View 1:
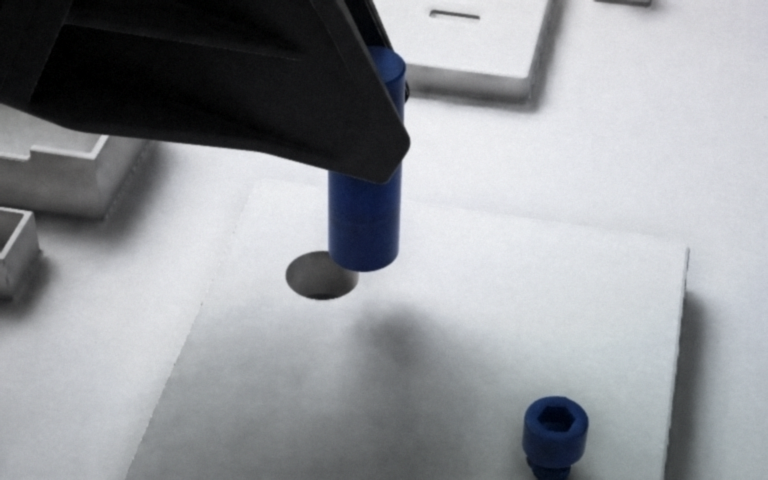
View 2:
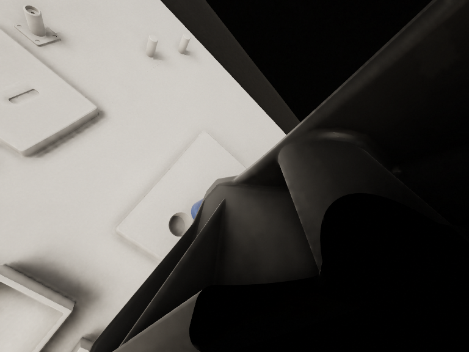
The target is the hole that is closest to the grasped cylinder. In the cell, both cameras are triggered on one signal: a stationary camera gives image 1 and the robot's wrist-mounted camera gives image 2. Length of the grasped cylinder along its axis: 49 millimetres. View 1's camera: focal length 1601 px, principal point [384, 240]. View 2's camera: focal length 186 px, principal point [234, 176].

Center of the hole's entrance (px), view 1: [322, 274]
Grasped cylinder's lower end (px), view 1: [363, 250]
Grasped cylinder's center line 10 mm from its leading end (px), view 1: [364, 215]
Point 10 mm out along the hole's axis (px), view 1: [322, 241]
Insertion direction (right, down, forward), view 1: [-0.02, 0.75, 0.66]
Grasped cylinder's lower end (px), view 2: [201, 212]
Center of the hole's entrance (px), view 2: [180, 224]
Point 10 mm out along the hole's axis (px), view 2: [185, 222]
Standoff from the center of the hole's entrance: 13.6 mm
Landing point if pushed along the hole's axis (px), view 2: [193, 215]
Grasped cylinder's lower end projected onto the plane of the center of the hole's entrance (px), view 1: [363, 295]
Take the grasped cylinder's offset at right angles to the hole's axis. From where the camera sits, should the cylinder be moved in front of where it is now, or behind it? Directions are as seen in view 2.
in front
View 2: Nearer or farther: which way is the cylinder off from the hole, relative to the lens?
Farther
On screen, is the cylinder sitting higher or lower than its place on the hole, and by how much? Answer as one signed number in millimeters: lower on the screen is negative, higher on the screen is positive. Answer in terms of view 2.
+2.3 mm
